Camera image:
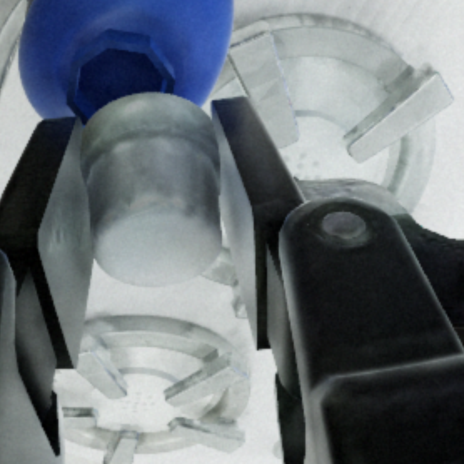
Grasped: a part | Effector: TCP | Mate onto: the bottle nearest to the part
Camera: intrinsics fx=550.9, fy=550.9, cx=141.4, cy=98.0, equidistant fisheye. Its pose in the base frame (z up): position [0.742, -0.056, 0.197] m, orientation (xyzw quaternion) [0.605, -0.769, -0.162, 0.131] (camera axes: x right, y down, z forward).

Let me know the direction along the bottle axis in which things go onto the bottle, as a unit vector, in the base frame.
[0.00, 0.00, -1.00]

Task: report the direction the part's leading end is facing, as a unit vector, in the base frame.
[0.18, -0.01, -0.98]

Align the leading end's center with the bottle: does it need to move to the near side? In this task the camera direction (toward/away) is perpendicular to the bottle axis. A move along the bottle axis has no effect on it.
yes

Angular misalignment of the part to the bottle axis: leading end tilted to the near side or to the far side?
near side

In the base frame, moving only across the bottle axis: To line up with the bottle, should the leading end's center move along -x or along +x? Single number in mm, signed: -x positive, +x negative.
-9.8

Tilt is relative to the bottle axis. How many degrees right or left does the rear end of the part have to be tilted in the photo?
2.3° left.

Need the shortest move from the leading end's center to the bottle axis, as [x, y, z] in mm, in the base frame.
[9.8, 2.9, 0.0]

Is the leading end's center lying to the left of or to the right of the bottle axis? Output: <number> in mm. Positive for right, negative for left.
5.3

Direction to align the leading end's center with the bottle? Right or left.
left

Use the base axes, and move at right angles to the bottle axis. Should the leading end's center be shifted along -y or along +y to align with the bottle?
+y
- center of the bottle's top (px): (119, 92)
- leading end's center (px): (149, 148)
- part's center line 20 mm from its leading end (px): (156, 233)
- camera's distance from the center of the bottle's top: 9.6 cm
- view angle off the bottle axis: 23.5°
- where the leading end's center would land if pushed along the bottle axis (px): (148, 137)
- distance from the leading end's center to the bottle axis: 10.3 mm
